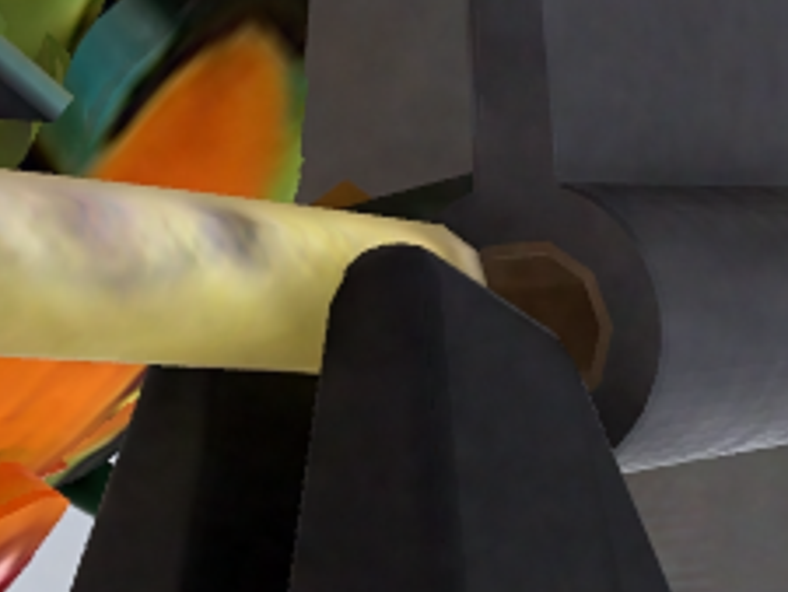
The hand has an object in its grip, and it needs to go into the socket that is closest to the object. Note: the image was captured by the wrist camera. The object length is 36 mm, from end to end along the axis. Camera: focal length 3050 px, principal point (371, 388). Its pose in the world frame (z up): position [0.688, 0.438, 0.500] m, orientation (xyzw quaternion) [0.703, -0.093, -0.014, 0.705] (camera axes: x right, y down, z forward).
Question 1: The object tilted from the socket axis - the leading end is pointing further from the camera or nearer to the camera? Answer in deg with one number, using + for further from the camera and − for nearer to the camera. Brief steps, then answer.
Leading end at (450, 304)
20 mm back along its center line: (123, 276)
If it were straight, that would be at (184, 320)
The difference has a component of 62.0 px further from the camera
At about 23.73 px/mm, that's 62.0 / 23.73 = 2.6 mm
Its back end leans asin(2.6 / 20) = 7° that way, so its leading end points nearer to the camera
Answer: -7
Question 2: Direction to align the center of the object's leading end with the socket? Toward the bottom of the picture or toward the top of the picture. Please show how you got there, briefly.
Leading end at (450, 304), socket at (521, 333)
Gap along the axis ≈ 12.7 mm
Pushed straight in, it lands at (583, 297)
Its miss has a component of 32.1 px toward the top of the picture
Scale that way ≈ 22.39 px/mm
Offset = 32.1 / 22.39 = 1.4 mm
Answer: down
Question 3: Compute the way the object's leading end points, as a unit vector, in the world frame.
[0.47, -0.88, 0.09]
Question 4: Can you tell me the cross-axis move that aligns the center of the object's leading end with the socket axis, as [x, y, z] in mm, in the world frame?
[-3.1, -1.2, 1.3]
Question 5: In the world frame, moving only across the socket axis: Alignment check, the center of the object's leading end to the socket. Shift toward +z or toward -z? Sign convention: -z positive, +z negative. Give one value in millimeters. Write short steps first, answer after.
Move toward the bottom of the picture ≈ 1.4 mm, along [-0.05, -0.02, 1.00]
Move further from the camera ≈ 3.2 mm, along [-0.93, -0.35, -0.05]
z: 1.4 × 1.0 + 3.2 × -0.05 = 1.2 mm
Answer: -1.2
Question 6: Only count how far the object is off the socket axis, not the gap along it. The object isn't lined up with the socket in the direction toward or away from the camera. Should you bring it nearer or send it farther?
Farther
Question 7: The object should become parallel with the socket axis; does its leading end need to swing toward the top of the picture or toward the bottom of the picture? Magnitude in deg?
5 deg up
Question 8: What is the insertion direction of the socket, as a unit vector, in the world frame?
[0.35, -0.94, 0.00]
